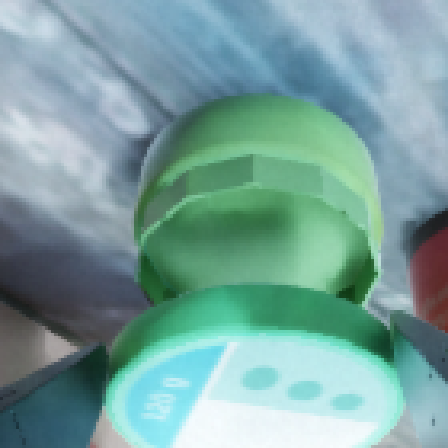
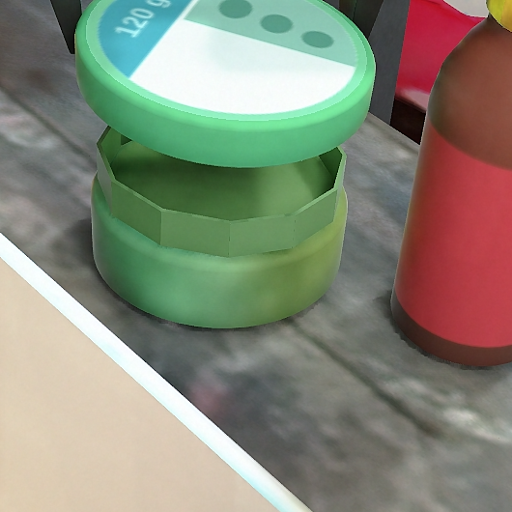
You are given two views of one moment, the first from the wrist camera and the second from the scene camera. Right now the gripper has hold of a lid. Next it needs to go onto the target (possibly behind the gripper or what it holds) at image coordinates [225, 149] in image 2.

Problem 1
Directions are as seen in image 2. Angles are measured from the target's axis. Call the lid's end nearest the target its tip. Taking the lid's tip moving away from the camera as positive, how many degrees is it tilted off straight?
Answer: 3°

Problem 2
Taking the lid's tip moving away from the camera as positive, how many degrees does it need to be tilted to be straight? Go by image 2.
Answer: -3°

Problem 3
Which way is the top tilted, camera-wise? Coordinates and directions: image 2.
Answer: Toward the camera.

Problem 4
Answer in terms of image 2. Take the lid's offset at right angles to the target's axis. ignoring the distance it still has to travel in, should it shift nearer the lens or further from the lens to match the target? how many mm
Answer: further from the lens, 8.2 mm
